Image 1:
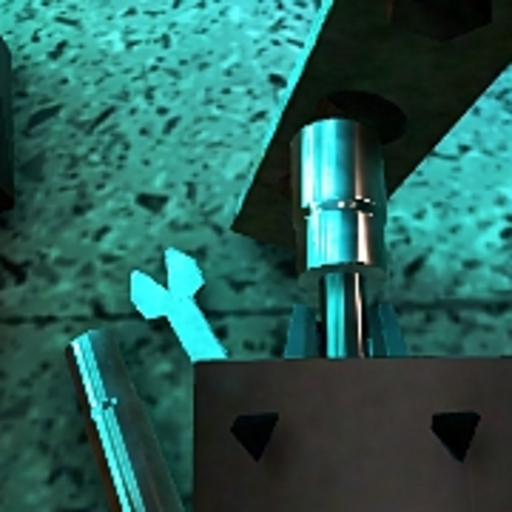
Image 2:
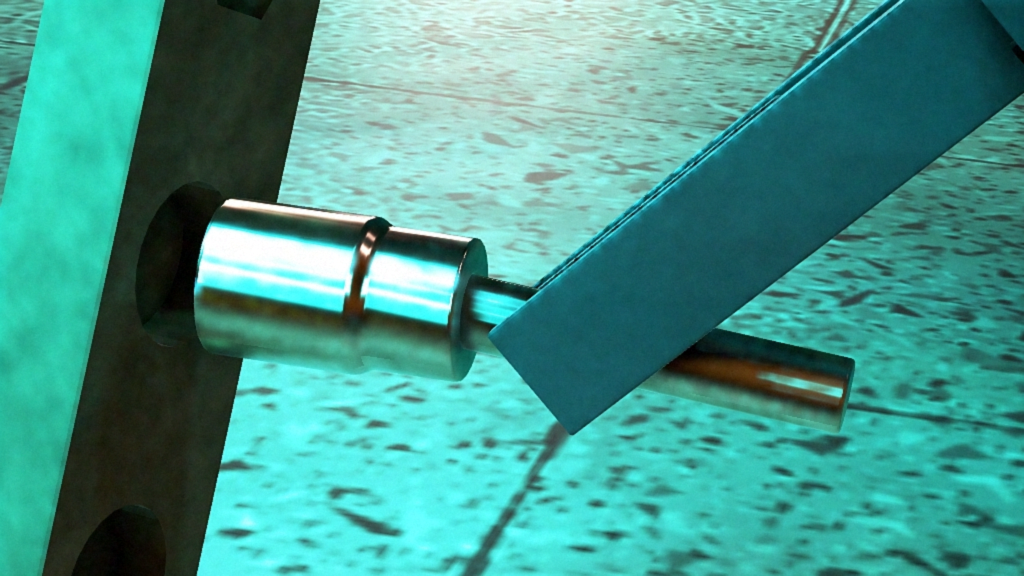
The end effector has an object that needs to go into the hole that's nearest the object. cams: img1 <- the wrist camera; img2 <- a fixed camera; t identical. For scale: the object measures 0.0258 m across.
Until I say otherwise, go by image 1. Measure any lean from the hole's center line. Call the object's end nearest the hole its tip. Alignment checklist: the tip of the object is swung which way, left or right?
left
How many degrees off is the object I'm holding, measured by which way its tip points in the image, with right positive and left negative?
-14°
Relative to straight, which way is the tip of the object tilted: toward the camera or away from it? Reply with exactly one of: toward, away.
away
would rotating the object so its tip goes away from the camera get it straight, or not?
no
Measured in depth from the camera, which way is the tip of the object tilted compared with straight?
Away from the camera
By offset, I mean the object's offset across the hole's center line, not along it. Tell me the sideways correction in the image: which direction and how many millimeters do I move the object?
Right, 5.6 mm
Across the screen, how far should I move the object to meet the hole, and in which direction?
5.6 mm to the right
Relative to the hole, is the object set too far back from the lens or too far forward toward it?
Too far forward toward the lens, 1.1 mm.
